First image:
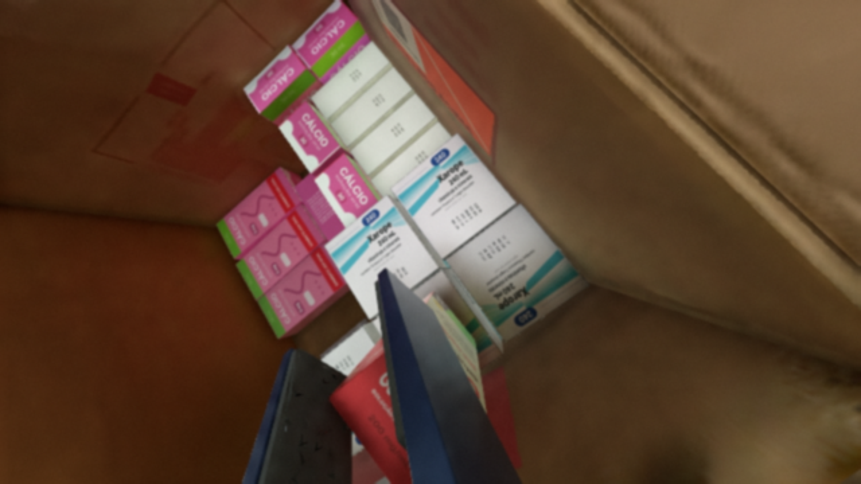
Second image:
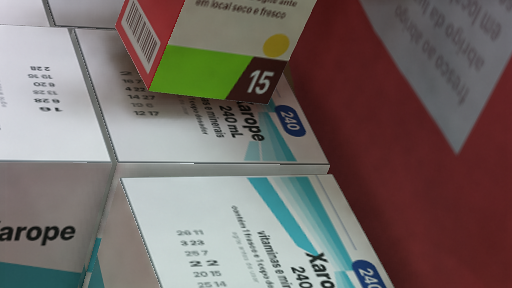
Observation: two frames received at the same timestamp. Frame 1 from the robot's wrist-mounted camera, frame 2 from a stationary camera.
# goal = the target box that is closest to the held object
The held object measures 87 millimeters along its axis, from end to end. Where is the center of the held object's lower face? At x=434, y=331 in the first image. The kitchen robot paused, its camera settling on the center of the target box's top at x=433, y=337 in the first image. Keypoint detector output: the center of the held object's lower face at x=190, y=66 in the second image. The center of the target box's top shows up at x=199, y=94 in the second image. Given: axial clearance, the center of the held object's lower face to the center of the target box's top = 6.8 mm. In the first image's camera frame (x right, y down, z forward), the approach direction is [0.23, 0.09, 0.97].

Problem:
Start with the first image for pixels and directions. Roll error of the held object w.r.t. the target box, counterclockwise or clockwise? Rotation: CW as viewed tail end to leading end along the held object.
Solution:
counterclockwise
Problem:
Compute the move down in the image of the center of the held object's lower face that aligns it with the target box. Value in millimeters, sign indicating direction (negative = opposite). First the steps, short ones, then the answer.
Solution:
Leading end at x=434, y=331, target box at x=433, y=337
Gap along the axis ≈ 6.8 mm
Pushed straight on, it lands at x=436, y=329
Its miss has a component of 8.3 px up in the image
Scale that way ≈ 1.59 px/mm
Offset = 8.3 / 1.59 = 5.2 mm
So: 5.2
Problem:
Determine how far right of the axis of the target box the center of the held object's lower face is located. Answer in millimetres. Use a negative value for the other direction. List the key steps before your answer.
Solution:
Leading end at x=434, y=331, target box at x=433, y=337
Gap along the axis ≈ 6.8 mm
Pushed straight on, it lands at x=436, y=329
Its miss has a component of 3.1 px right
Scale that way ≈ 1.51 px/mm
Offset = 3.1 / 1.51 = 2.1 mm
So: 2.1
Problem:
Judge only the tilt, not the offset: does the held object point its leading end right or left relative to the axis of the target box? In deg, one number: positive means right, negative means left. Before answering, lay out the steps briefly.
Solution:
Leading end at x=434, y=331
10 mm back along its center line: x=432, y=336
If it were straight, that would be at x=430, y=335
The difference has a component of 2.1 px right
At about 1.66 px/mm, that's 2.1 / 1.66 = 1.3 mm
Its tail end leans asin(1.3 / 10) = 7° that way, so its leading end points left
So: -7
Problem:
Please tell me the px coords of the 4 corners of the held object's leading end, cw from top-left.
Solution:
x=394, y=322, x=434, y=290, x=475, y=340, x=433, y=373
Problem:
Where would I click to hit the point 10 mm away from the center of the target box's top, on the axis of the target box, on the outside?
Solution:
x=429, y=341
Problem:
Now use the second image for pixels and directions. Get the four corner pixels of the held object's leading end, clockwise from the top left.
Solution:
x=113, y=26, x=229, y=42, x=268, y=105, x=147, y=91
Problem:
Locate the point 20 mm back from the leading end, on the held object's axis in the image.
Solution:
x=214, y=8
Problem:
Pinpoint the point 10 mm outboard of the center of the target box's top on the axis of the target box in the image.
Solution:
x=207, y=67
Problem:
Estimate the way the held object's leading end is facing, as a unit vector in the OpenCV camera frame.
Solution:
[-0.37, 0.79, 0.49]
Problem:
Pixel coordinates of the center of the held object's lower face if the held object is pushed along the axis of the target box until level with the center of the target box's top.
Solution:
x=185, y=84
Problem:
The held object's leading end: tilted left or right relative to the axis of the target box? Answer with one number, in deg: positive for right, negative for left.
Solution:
-5
